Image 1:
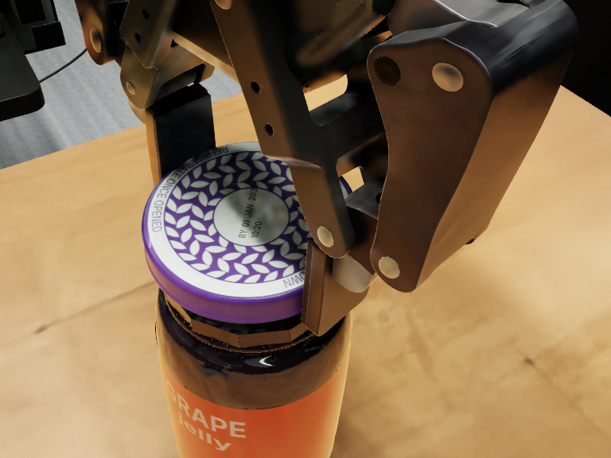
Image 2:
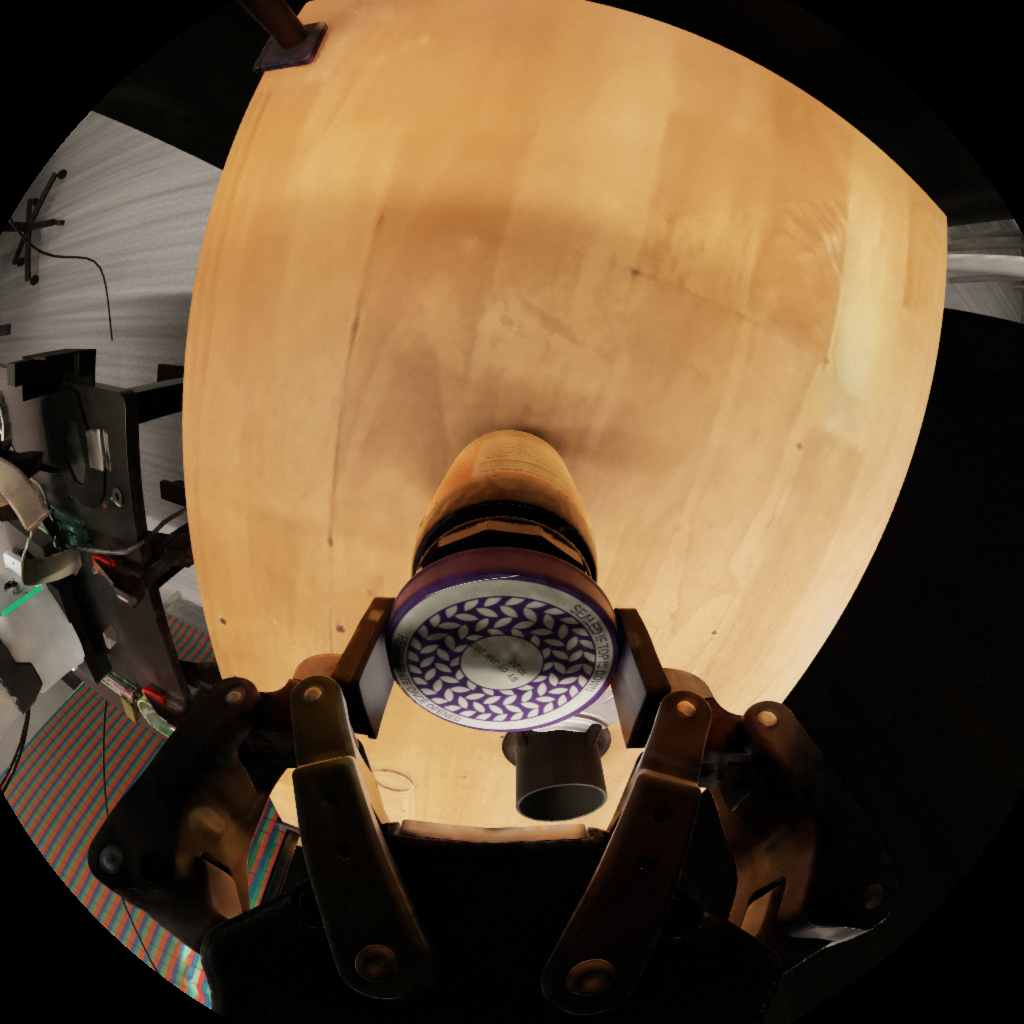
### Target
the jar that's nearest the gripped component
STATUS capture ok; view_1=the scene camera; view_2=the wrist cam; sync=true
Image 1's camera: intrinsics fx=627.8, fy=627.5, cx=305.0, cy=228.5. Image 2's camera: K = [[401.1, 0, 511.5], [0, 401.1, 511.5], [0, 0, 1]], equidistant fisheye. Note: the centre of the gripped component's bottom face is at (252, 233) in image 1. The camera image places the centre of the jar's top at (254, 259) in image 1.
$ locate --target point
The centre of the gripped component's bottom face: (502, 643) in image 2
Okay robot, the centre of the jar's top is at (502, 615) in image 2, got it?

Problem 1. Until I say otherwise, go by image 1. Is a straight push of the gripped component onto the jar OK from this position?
Not yet. Tilt the gripped component's rear end 2 degrees right and 3 degrees away from the camera, pivoting on its leading end. Move the gripped component 1.0 mm away from the camera. Then slide it straight on.
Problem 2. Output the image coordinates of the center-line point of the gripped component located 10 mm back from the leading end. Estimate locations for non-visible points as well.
(251, 212)
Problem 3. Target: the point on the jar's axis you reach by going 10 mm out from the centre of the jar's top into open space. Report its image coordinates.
(253, 238)
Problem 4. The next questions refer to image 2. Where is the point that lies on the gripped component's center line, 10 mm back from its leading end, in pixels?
(501, 668)
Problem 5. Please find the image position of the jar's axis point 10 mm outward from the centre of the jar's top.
(501, 634)
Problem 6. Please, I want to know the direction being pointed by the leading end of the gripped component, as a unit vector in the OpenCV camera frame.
[0.01, -0.43, 0.90]
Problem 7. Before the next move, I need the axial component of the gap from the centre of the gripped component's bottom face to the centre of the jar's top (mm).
13.2
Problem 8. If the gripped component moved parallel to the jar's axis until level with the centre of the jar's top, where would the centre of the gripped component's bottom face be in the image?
(503, 617)
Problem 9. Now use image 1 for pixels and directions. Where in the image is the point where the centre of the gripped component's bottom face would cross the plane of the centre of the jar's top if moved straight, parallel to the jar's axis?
(253, 261)
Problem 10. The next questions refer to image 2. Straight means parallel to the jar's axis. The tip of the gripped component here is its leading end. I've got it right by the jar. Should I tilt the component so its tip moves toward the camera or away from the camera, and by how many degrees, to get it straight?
Tip away from the camera, 4°
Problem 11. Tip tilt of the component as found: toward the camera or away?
As found, the tip is tilted 4° toward the camera.
